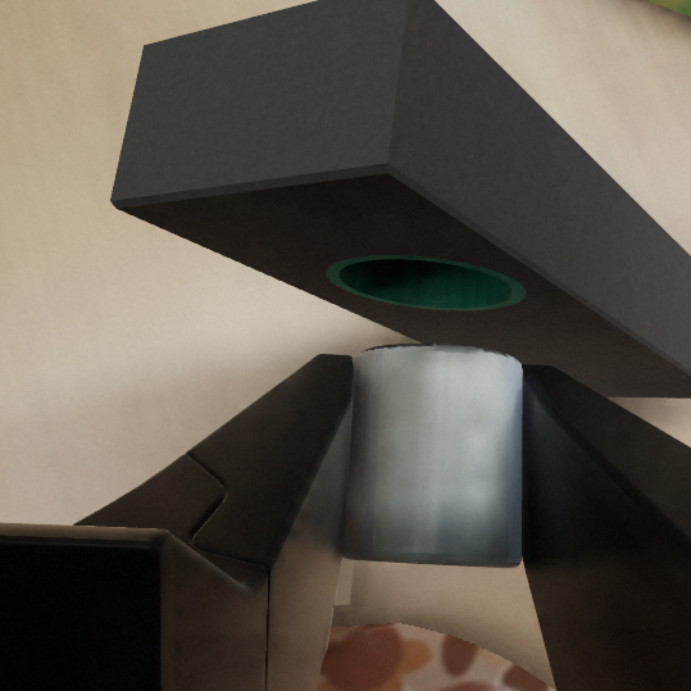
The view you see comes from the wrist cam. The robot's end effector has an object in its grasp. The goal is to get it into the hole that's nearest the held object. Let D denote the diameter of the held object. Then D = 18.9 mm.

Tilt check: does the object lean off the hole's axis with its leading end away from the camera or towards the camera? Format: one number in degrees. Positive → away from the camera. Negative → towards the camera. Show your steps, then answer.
If it were straight, the object would be seen about 79° from end-on
It's seen about 79° from end-on
Its back end leans 79 - 79 = 0°
So: 0
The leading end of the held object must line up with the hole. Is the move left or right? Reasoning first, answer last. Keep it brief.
Leading end at (436, 359), hole at (425, 285)
Gap along the axis ≈ 8.3 mm
Pushed straight in, it lands at (443, 287)
Its miss has a component of 18.6 px right
Scale that way ≈ 8.79 px/mm
Offset = 18.6 / 8.79 = 2.1 mm
So: left
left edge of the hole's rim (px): (338, 276)
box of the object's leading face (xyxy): [351, 341, 522, 374]
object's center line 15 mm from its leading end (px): (432, 499)
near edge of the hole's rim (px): (427, 260)
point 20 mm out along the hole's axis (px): (406, 464)
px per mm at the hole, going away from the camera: 2.2
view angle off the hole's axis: 75°
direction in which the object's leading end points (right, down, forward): [0.05, -0.95, 0.32]
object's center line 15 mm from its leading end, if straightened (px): (423, 498)
